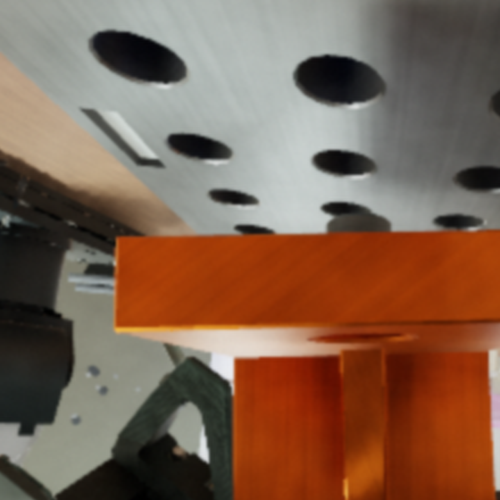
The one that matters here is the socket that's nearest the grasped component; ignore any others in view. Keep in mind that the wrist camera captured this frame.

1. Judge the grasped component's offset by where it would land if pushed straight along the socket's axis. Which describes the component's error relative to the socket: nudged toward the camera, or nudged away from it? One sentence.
It's nudged toward the camera.
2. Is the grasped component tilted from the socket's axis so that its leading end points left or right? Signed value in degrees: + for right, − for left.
-7
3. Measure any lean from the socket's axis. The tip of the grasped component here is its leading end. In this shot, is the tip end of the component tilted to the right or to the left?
It's tilted to the left.
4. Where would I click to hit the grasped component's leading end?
(358, 222)
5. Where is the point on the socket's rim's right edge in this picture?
(375, 169)
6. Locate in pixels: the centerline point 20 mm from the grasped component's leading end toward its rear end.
(362, 352)
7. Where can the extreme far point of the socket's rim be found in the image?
(343, 177)
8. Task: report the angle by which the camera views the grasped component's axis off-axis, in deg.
72
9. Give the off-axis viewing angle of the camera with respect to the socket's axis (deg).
67
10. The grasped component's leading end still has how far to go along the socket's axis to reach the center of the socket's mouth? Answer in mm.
11 mm
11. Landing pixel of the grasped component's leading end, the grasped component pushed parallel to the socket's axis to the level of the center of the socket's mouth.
(366, 150)
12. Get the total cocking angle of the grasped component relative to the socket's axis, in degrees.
7
